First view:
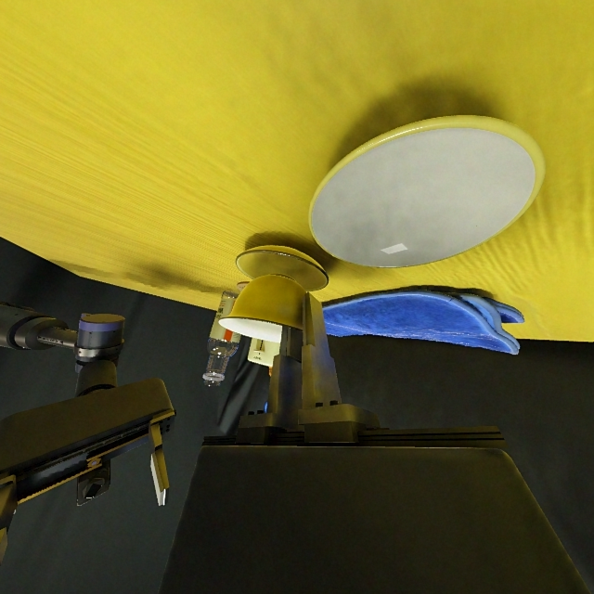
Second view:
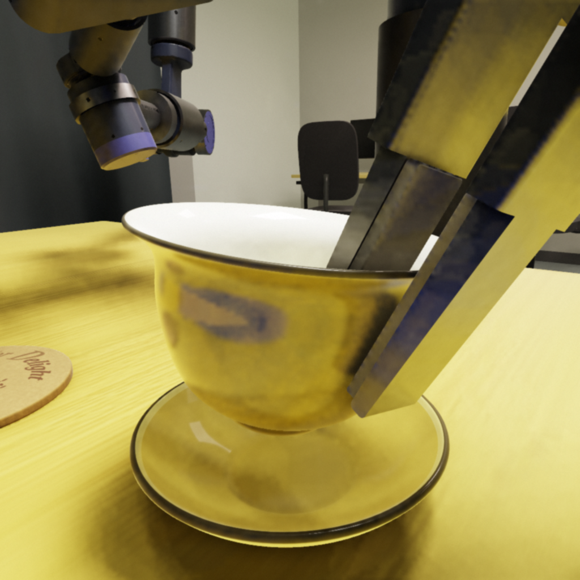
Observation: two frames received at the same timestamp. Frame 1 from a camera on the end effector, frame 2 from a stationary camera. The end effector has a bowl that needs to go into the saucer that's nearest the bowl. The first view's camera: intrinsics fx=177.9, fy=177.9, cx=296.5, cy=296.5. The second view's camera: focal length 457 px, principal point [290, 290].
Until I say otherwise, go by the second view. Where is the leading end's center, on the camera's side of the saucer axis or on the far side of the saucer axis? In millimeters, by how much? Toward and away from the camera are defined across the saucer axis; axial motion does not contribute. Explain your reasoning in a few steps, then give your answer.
The second view: leading end at [276, 404], saucer at [288, 417]
The first view: leading end at [281, 281], saucer at [282, 276]
Let g be the gap along the axis, d the offset away from the second view's camera, and s the offset to the right in the second view
s ≈ -3.7 mm
In the second view it looks 4.1 mm out along the axis: 0.86 g + 0.52 d + 0.01 s = 4.1
In the first view it looks 0.1 mm across the axis (right is positive): -0.97 d - 0.23 s = 0.1
Solving: g = 4.3 mm, d = 0.8 mm
So: 0.8 mm to the far side
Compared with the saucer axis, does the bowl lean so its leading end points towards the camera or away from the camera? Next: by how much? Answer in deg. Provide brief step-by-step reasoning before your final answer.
Leading end at [276, 404]
50 mm back along its center line: [294, 247]
If it were straight, that would be at [271, 245]
The difference has a component of 0.6 px towards the camera
At about 0.63 px/mm, that's 0.6 / 0.63 = 1.0 mm
Its tail end leans asin(1.0 / 50) = 1° that way, so its leading end points away from the camera
So: 1 degree away
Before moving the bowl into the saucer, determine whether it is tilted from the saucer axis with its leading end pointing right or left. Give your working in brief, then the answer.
Leading end at [276, 404]
50 mm back along its center line: [294, 247]
If it were straight, that would be at [271, 245]
The difference has a component of 23.1 px right
At about 3.56 px/mm, that's 23.1 / 3.56 = 6.5 mm
Its tail end leans asin(6.5 / 50) = 7° that way, so its leading end points left
So: left
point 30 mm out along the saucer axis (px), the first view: [276, 304]
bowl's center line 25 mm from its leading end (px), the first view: [276, 303]
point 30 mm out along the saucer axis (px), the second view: [286, 327]
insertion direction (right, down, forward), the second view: [0.02, 0.96, 0.27]
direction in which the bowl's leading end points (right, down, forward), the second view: [-0.11, 0.95, 0.28]
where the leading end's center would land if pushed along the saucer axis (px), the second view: [276, 417]
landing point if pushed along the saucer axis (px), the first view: [282, 277]
